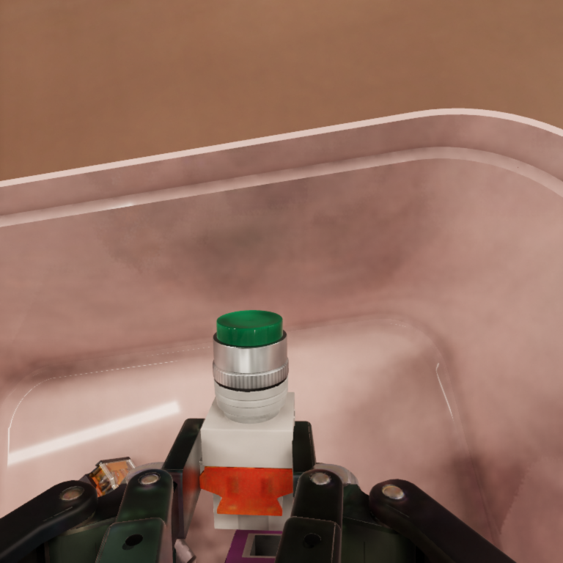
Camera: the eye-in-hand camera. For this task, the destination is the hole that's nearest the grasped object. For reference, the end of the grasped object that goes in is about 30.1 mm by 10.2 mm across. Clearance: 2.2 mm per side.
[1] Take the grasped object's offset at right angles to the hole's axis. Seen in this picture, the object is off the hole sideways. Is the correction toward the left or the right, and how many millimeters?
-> Toward the right, 16 mm

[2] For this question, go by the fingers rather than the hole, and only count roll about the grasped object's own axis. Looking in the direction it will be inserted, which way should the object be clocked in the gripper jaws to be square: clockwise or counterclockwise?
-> Counterclockwise

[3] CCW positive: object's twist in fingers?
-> -3.2°

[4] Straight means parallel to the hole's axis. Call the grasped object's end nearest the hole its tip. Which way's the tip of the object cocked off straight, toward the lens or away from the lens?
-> Away

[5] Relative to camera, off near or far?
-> Near
